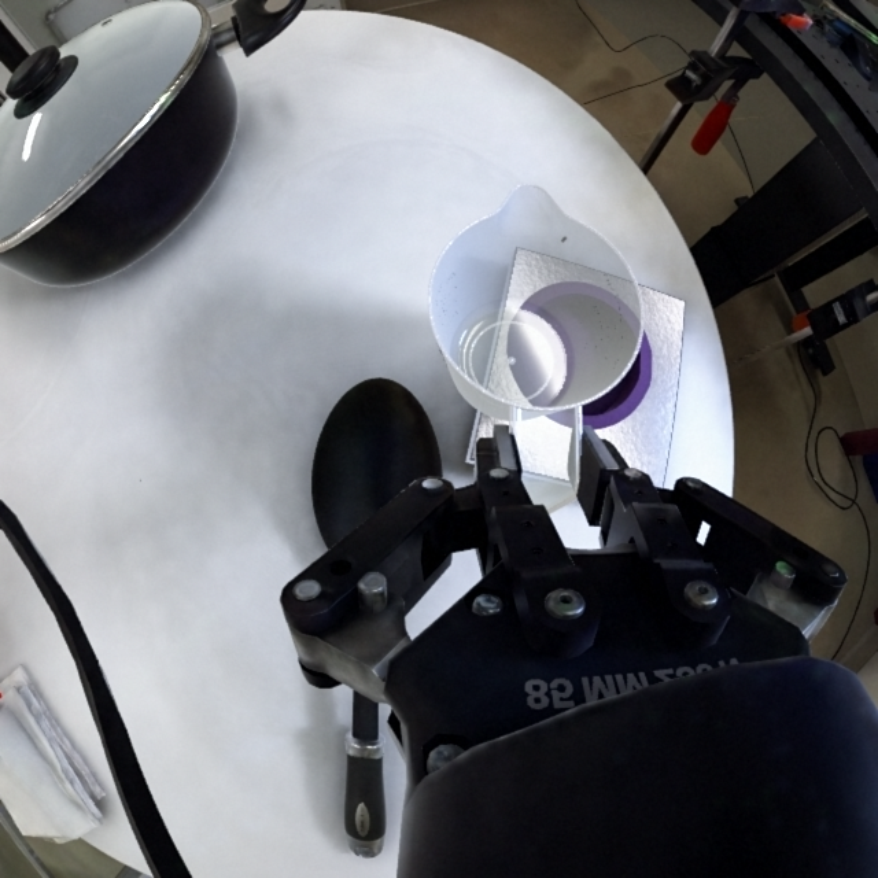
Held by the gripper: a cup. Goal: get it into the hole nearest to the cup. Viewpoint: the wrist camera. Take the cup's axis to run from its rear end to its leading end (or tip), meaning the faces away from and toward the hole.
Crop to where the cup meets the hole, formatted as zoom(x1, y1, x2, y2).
zoom(190, 110, 680, 600)
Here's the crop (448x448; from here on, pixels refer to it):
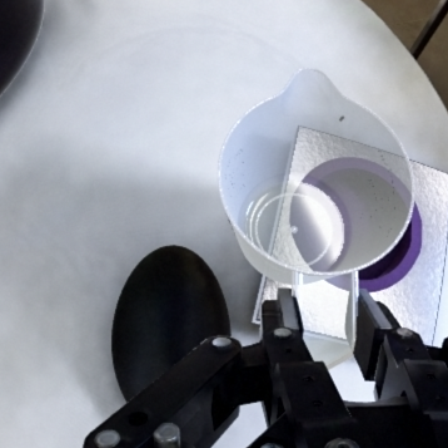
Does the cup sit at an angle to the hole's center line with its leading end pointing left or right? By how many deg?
Right, 3°
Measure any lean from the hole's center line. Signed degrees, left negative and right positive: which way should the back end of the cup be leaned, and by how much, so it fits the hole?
+3°
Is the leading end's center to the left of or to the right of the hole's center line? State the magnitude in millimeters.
Left, 43.7 mm
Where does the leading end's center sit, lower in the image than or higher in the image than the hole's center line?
Lower
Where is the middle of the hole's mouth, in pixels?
(359, 222)
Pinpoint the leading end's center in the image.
(293, 230)
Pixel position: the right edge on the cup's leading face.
(343, 230)
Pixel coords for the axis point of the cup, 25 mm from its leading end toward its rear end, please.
(299, 217)
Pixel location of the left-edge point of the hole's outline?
(302, 220)
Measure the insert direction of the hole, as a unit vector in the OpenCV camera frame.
[-0.02, 0.09, 1.00]
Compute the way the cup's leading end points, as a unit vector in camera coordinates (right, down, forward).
[0.03, 0.10, 0.99]
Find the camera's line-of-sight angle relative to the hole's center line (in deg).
26°
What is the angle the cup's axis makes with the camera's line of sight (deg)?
17°
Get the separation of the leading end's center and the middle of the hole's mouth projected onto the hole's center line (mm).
4.2 mm
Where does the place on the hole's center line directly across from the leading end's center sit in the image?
(361, 220)
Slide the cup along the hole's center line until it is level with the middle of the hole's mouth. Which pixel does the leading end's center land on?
(292, 231)
